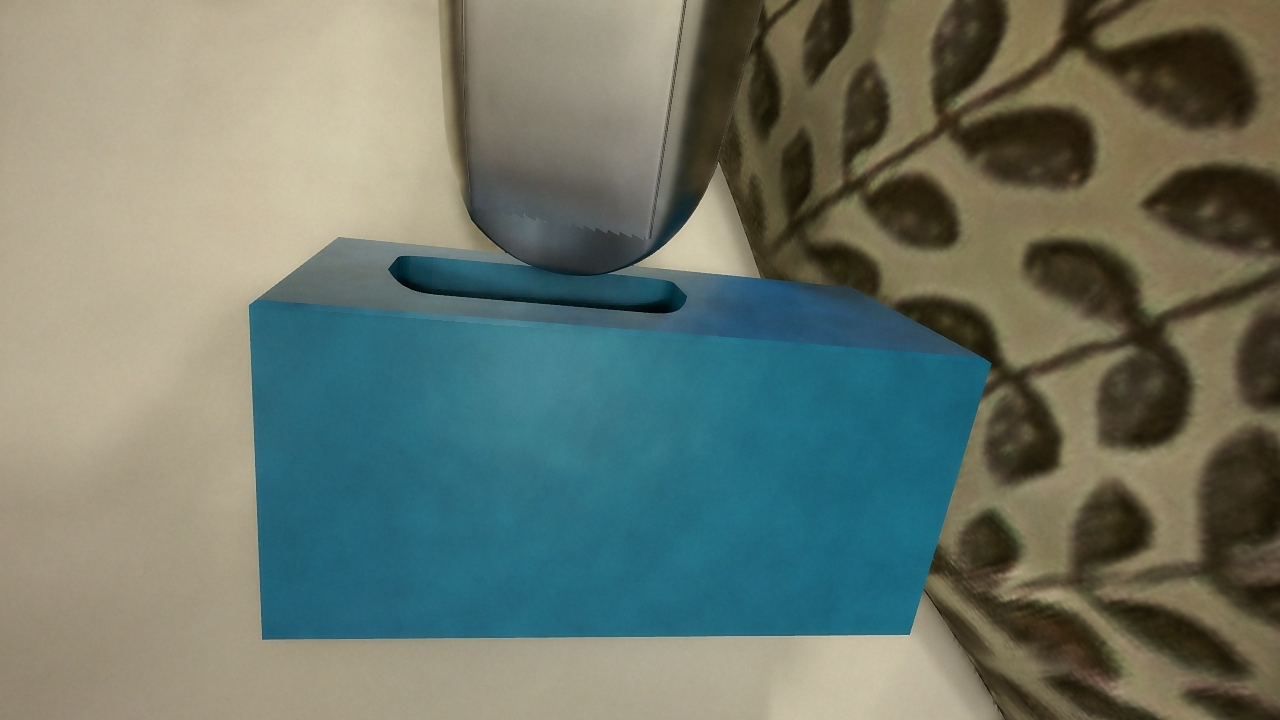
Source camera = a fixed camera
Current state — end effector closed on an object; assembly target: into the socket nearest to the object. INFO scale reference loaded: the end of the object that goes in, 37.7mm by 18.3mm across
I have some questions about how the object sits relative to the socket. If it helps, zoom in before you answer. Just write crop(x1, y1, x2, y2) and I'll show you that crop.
crop(240, 0, 800, 560)
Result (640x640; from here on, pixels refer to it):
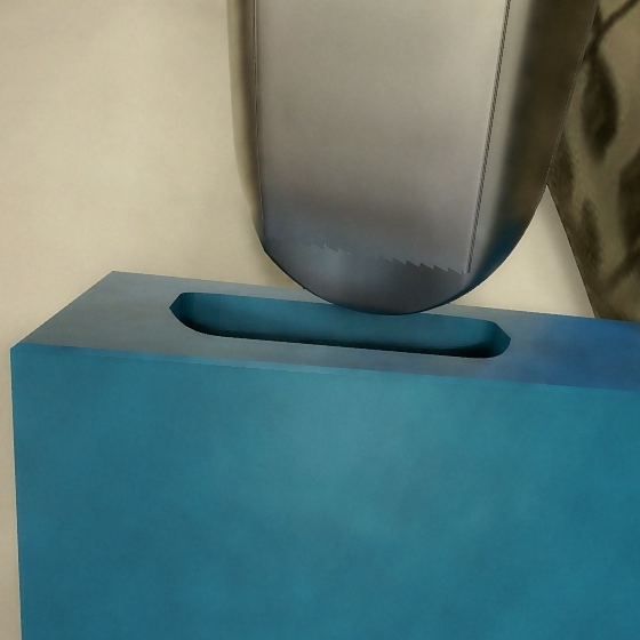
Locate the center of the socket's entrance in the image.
(347, 324)
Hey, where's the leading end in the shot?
(374, 303)
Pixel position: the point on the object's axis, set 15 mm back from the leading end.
(387, 177)
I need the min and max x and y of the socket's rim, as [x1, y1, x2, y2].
[171, 292, 511, 357]
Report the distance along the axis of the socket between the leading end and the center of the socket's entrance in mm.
3.0 mm
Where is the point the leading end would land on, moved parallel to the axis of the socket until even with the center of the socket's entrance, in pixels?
(372, 328)
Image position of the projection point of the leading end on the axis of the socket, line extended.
(349, 300)
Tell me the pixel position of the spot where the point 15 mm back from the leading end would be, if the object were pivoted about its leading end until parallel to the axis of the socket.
(387, 176)
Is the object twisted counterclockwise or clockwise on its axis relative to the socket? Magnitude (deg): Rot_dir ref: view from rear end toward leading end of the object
20 deg clockwise
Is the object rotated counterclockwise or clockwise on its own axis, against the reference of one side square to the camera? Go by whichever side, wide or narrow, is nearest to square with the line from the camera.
Clockwise
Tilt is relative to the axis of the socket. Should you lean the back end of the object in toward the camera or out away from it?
away
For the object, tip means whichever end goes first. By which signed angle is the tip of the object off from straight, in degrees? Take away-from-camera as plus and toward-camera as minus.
+6°
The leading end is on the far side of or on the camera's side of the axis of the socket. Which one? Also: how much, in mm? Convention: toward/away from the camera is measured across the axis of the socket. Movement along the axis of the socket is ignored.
0.6 mm to the camera's side
